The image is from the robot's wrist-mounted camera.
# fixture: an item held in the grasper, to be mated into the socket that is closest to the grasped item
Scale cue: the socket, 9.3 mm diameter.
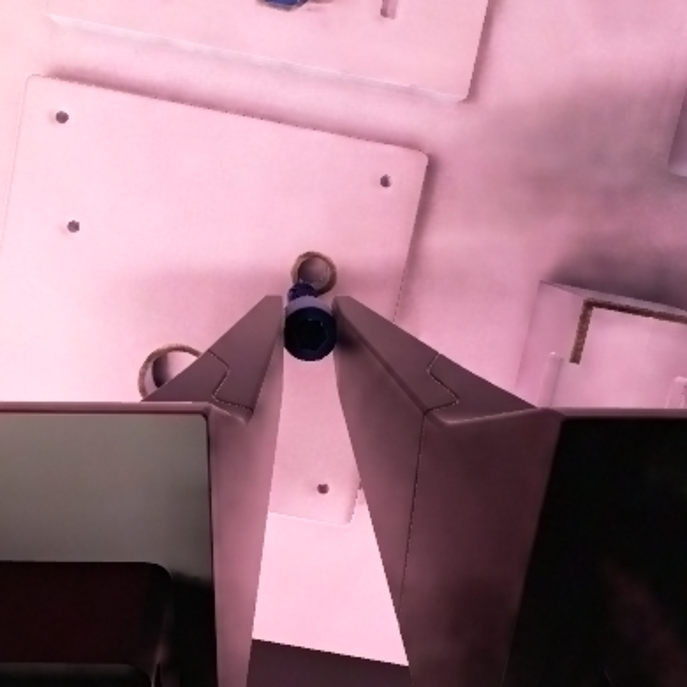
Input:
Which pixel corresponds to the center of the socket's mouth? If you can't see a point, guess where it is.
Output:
(314, 273)
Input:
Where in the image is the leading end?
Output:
(301, 296)
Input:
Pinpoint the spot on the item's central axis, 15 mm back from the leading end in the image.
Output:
(305, 314)
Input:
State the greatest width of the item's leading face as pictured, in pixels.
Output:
29
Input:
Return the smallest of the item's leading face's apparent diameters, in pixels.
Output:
28
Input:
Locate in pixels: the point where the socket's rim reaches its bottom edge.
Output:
(313, 290)
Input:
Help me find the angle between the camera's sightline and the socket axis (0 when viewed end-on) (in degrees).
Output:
12
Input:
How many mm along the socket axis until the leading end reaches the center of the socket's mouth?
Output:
Can't tell exactly from nearly end-on: about 0 to 7 mm. A side view would help.
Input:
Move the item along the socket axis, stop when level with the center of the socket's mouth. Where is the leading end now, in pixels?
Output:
(301, 294)
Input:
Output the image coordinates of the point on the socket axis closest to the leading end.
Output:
(314, 275)
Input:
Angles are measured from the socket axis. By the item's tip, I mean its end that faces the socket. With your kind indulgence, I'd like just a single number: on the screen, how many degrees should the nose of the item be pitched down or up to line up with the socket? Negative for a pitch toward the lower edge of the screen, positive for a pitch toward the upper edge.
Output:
-3°
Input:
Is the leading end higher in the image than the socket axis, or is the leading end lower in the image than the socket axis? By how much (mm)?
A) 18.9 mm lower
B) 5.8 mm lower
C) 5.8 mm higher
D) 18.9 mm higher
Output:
B
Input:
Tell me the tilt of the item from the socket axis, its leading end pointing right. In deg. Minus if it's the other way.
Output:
0
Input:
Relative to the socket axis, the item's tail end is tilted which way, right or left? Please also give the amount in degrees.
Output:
0 degrees
